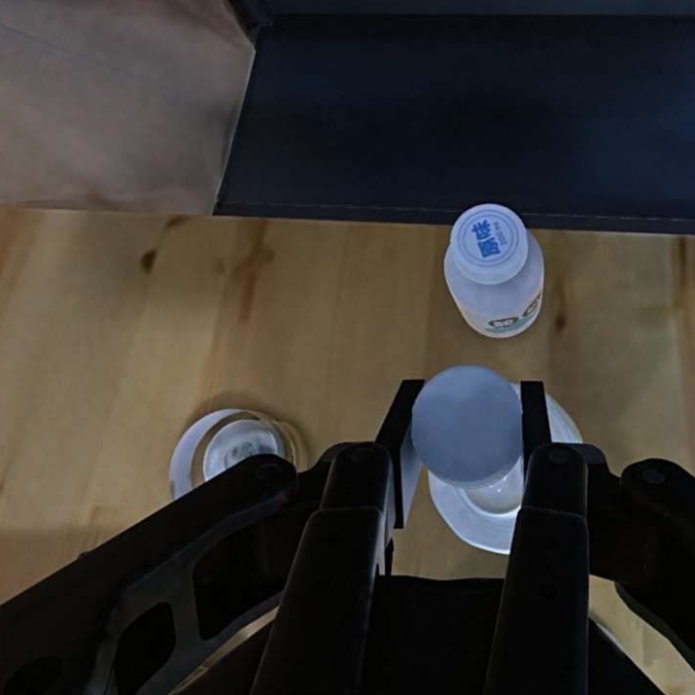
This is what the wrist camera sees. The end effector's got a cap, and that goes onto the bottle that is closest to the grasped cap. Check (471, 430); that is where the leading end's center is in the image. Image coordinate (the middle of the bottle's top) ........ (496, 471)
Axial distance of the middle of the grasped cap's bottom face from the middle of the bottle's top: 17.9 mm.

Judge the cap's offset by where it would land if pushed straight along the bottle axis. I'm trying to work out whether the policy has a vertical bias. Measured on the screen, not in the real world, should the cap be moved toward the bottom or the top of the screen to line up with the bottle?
Bottom

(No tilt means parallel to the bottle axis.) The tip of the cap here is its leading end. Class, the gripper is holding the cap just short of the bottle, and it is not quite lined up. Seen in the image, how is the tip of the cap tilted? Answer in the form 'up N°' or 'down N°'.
down 9°

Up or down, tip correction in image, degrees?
Up 9°

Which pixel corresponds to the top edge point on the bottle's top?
(496, 427)

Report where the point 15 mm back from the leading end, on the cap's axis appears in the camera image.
(465, 419)

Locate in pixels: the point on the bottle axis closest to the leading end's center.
(492, 474)

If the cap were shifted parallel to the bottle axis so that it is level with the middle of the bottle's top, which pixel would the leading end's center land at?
(477, 431)
